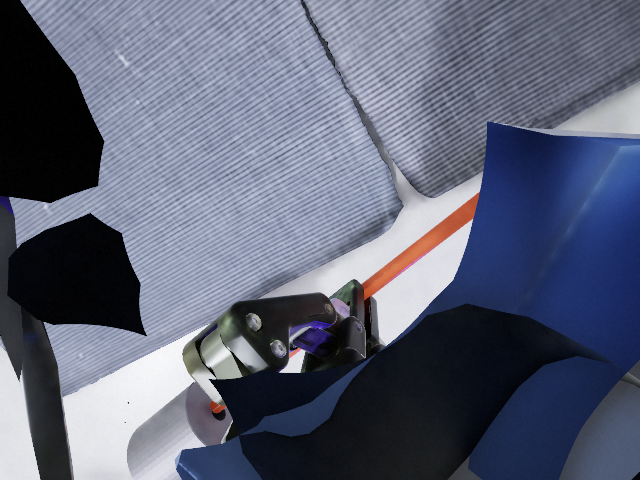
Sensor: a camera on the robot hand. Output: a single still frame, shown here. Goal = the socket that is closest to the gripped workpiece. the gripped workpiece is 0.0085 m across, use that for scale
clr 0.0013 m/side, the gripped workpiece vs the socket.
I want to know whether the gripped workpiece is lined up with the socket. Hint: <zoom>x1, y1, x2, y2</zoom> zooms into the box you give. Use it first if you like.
<zoom>160, 360, 260, 460</zoom>
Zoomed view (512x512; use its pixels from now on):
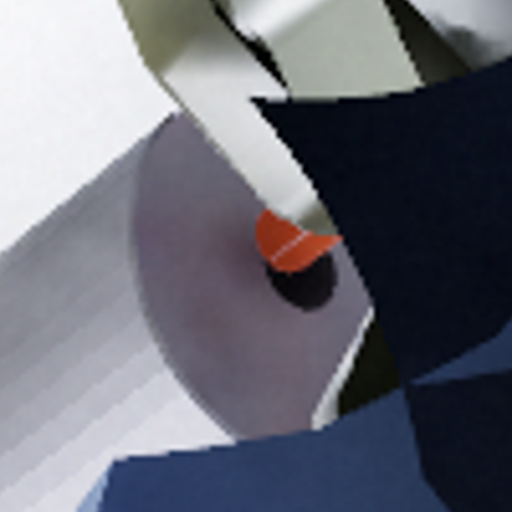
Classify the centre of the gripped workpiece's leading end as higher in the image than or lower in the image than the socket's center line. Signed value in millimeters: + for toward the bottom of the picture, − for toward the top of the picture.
-3.8
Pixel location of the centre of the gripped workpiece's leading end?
x=282, y=239
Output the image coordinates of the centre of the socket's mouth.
x=300, y=265
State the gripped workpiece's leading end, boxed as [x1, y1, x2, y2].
[254, 206, 310, 273]
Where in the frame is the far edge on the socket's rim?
x=326, y=245
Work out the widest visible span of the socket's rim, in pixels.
93
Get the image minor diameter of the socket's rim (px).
66
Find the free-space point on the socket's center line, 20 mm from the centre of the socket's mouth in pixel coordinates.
x=409, y=183
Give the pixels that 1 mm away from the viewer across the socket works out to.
6.0
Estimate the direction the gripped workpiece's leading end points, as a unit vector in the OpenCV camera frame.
[-0.73, 0.62, 0.29]
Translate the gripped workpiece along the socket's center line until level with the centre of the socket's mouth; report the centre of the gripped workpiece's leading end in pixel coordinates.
x=274, y=245
